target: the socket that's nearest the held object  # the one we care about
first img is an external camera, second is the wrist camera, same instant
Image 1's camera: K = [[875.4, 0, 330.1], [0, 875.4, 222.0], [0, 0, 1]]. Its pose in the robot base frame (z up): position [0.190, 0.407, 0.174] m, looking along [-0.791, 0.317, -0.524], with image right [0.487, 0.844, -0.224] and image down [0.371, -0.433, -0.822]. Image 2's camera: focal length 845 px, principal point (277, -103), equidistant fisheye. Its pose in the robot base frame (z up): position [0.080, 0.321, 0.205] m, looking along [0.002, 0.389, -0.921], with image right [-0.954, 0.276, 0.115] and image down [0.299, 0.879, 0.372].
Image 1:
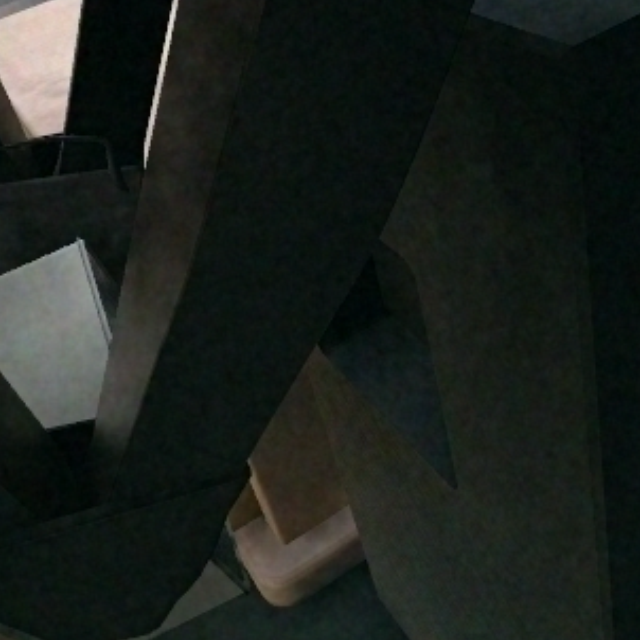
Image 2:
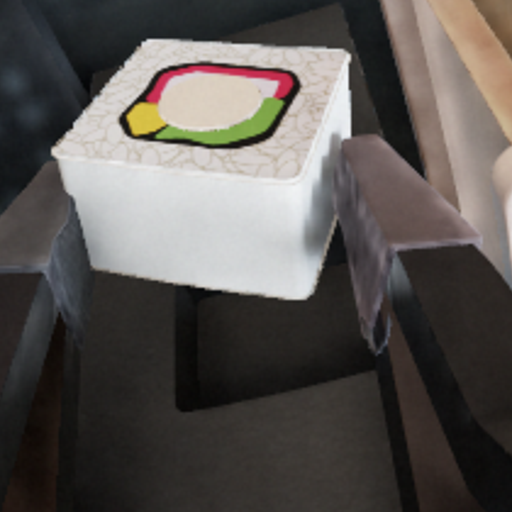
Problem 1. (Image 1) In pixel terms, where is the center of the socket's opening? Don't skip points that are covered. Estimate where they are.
(355, 315)

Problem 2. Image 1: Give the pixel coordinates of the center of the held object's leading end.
(169, 418)

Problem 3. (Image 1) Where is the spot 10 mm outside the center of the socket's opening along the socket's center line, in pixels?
(290, 351)

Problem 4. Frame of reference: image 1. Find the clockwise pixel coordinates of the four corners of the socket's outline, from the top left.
(257, 147), (412, 264), (460, 497), (317, 348)

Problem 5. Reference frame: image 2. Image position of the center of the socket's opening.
(271, 310)

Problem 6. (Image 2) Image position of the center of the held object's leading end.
(225, 212)

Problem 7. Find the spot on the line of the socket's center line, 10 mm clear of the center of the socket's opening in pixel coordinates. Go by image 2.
(255, 277)

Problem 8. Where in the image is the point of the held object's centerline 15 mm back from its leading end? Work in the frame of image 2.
(214, 137)

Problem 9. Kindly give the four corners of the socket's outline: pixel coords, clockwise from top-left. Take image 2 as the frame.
(174, 261), (355, 214), (392, 364), (174, 414)

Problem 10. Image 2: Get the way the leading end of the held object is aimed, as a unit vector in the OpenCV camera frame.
[0.08, 0.95, 0.30]

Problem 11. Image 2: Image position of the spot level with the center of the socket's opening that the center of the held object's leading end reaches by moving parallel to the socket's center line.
(272, 310)

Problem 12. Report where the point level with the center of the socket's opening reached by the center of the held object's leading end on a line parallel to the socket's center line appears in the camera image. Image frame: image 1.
(354, 315)

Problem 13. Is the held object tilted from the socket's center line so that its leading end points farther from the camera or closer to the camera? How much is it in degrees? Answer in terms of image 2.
1.9° closer

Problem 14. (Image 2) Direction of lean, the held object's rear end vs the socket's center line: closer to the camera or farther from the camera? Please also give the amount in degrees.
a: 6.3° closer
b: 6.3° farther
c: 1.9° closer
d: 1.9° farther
d

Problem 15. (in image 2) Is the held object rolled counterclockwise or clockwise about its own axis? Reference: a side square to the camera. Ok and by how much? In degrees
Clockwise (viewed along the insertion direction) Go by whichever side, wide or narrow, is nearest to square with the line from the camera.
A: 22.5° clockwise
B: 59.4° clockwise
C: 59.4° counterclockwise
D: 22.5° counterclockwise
A

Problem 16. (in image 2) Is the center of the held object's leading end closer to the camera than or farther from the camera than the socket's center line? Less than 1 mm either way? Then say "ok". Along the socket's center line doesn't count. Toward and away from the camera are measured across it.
ok

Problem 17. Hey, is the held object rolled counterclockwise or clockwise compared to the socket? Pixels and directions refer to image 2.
Clockwise

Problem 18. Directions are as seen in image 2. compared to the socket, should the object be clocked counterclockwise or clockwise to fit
counterclockwise

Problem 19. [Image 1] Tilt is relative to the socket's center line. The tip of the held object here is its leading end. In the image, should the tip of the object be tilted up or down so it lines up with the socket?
up

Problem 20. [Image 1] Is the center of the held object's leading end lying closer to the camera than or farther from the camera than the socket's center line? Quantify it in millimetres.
0 mm
